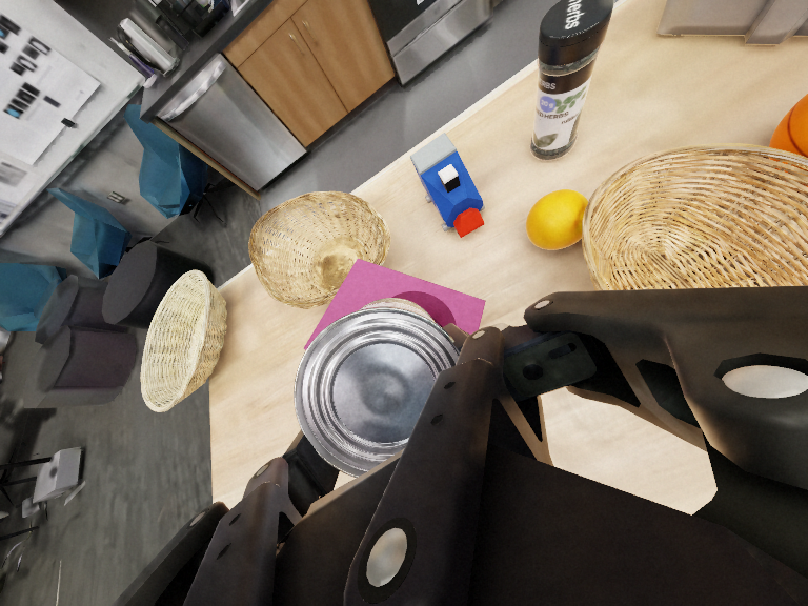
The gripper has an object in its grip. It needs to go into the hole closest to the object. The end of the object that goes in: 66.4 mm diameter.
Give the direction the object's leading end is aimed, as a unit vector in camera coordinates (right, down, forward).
[-0.01, -0.07, 1.00]
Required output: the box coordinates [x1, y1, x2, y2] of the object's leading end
[343, 297, 441, 393]
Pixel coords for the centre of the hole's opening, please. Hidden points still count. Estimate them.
(415, 326)
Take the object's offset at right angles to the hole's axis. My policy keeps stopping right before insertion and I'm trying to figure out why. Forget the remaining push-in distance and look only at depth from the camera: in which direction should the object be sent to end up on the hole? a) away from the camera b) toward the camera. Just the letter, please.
a
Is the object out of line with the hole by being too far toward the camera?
Yes
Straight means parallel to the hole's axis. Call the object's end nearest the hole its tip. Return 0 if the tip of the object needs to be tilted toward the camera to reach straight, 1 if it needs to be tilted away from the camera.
0
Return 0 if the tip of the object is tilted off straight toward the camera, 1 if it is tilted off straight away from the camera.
1
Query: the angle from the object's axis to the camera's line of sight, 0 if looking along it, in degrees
15
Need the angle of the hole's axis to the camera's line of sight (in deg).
24
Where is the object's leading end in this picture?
(392, 346)
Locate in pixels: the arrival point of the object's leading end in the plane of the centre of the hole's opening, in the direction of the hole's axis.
(392, 358)
